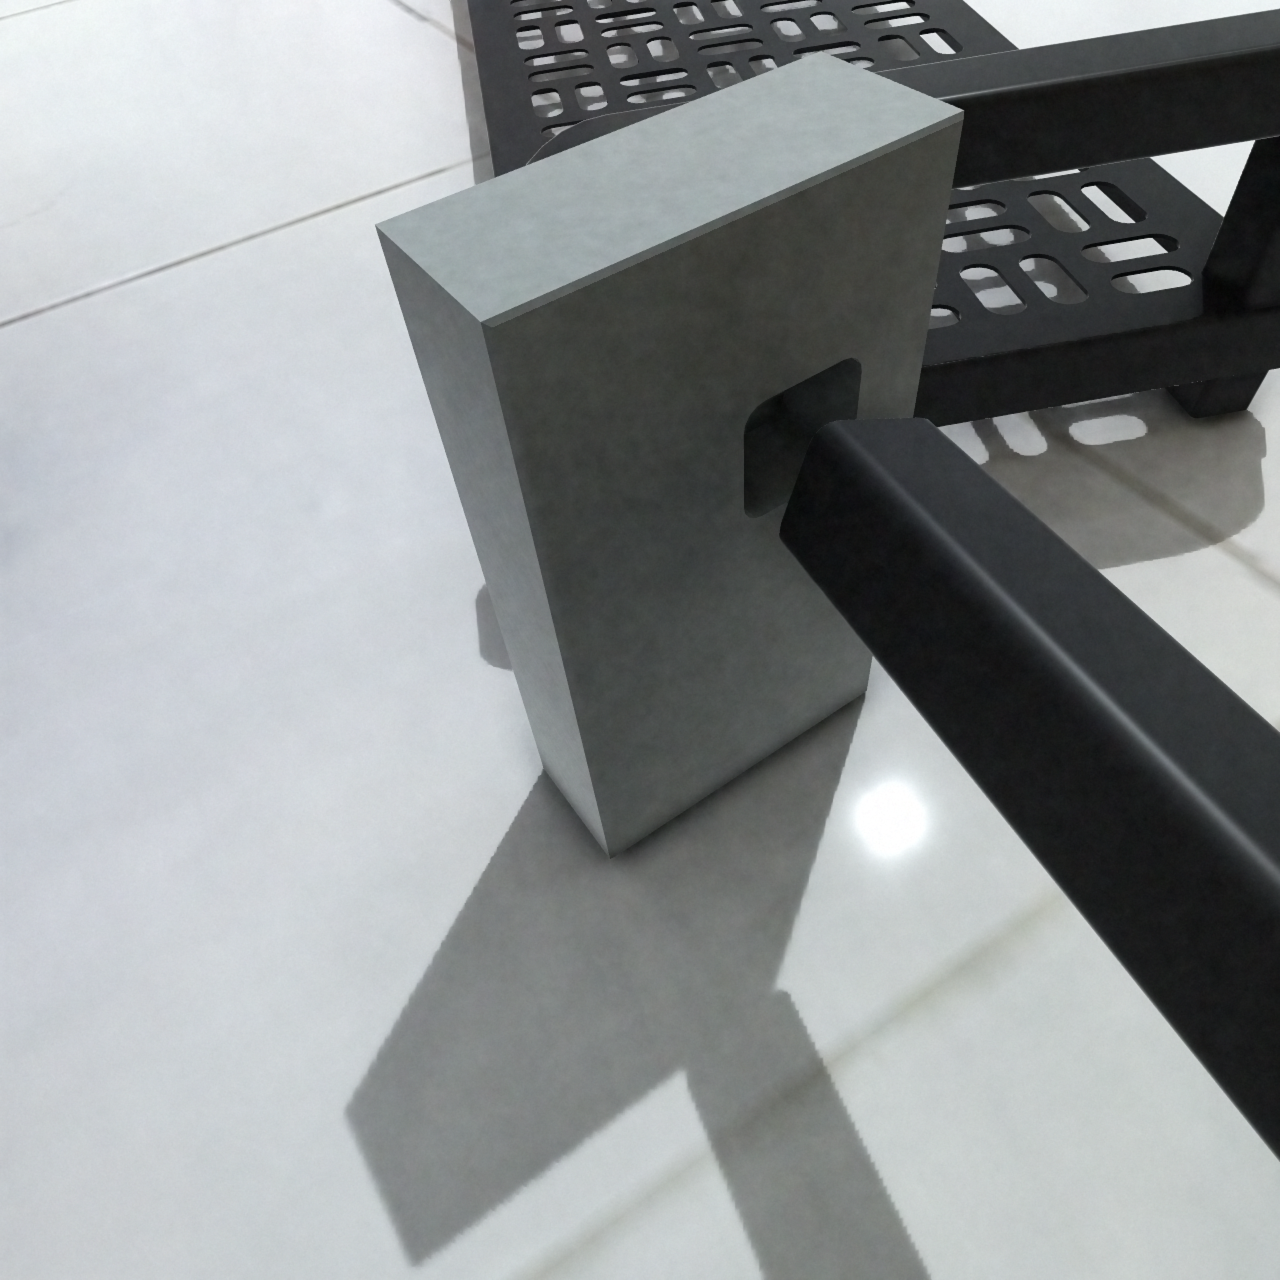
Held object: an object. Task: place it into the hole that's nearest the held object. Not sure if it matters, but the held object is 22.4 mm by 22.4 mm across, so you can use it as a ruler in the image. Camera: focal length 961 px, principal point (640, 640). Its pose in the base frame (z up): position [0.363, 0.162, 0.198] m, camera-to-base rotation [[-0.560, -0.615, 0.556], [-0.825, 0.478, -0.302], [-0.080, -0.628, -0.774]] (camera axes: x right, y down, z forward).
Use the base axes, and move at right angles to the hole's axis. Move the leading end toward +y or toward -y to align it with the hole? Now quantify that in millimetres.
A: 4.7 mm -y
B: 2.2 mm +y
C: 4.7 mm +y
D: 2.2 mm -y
D
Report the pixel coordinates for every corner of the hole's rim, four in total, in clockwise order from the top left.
(743, 411), (864, 349), (851, 465), (743, 526)
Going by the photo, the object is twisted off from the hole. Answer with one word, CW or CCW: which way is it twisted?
CW
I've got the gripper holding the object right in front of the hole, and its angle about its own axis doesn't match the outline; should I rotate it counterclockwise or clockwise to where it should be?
Rotate it 19° counterclockwise.
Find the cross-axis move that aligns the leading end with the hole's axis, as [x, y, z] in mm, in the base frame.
[0.0, -2.2, -2.5]
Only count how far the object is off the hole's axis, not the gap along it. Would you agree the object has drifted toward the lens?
Yes
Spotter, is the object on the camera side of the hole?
Yes
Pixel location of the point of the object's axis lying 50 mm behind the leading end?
(1071, 711)
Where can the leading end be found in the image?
(853, 481)
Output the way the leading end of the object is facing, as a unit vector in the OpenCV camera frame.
[-0.38, -0.66, 0.65]
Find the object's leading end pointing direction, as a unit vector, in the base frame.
[0.98, -0.19, -0.05]
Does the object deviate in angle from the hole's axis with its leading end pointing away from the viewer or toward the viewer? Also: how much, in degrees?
away, 10 degrees
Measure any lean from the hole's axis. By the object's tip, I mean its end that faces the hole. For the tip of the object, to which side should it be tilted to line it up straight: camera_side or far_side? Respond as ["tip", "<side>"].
["tip", "camera_side"]
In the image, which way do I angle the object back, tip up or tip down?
Tip down
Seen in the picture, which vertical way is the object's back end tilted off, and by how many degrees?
Down, 7°
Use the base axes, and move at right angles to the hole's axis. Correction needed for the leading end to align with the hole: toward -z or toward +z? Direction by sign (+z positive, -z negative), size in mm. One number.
-2.5
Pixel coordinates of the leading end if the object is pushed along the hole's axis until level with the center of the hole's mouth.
(792, 434)
